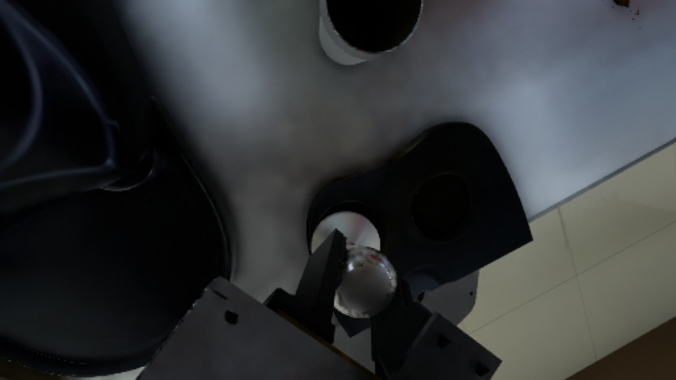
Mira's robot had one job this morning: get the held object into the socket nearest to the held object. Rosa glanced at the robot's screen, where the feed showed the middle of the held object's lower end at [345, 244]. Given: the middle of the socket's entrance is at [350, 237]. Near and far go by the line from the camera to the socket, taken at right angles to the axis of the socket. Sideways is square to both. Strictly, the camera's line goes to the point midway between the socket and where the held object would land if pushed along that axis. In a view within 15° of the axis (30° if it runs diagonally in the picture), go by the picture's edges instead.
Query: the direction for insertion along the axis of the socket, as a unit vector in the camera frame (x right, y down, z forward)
[-0.17, -0.24, 0.96]
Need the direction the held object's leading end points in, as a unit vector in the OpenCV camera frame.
[-0.11, -0.12, 0.99]
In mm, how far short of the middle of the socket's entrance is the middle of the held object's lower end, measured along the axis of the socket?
Hard to tell at this size: probably 0 to 22 mm. A closer look would settle it.
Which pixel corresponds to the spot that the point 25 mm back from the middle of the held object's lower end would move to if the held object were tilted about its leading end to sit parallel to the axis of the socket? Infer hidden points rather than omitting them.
[351, 258]
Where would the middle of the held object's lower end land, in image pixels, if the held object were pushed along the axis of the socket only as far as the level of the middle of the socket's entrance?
[343, 239]
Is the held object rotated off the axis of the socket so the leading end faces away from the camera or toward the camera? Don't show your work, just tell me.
Away
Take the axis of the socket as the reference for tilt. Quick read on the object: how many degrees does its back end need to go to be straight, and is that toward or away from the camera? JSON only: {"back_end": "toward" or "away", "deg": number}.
{"back_end": "away", "deg": 7.9}
